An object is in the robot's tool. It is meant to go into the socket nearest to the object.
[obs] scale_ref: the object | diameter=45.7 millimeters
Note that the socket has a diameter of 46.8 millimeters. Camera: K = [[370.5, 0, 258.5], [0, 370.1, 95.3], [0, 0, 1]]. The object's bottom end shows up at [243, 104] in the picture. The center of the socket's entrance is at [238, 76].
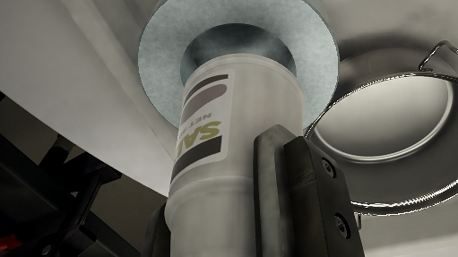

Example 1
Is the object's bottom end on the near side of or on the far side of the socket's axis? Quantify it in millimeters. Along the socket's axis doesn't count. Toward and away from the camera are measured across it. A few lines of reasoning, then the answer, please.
Leading end at [243, 104], socket at [238, 76]
Gap along the axis ≈ 14.5 mm
Pushed straight in, it lands at [245, 82]
Its miss has a component of 5.5 px to the far side
Scale that way ≈ 2.04 px/mm
Offset = 5.5 / 2.04 = 2.7 mm
Answer: 2.7 mm to the far side
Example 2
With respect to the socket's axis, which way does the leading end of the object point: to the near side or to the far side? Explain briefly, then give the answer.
Leading end at [243, 104]
50 mm back along its center line: [235, 221]
If it were straight, that would be at [235, 217]
The difference has a component of 4.0 px to the far side
At about 2.23 px/mm, that's 4.0 / 2.23 = 1.8 mm
Its tail end leans asin(1.8 / 50) = 2° that way, so its leading end points to the near side
Answer: Near side
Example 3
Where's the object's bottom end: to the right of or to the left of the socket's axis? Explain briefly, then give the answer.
Leading end at [243, 104], socket at [238, 76]
Gap along the axis ≈ 14.5 mm
Pushed straight in, it lands at [245, 82]
Its miss has a component of 7.4 px right
Scale that way ≈ 2.46 px/mm
Offset = 7.4 / 2.46 = 3.0 mm
Answer: Right
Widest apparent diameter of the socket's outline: 116 px
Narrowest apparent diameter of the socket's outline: 97 px
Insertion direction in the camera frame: [0.01, -0.59, 0.80]
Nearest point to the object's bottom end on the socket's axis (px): [236, 97]
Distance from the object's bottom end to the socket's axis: 4.0 mm
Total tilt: 2 degrees
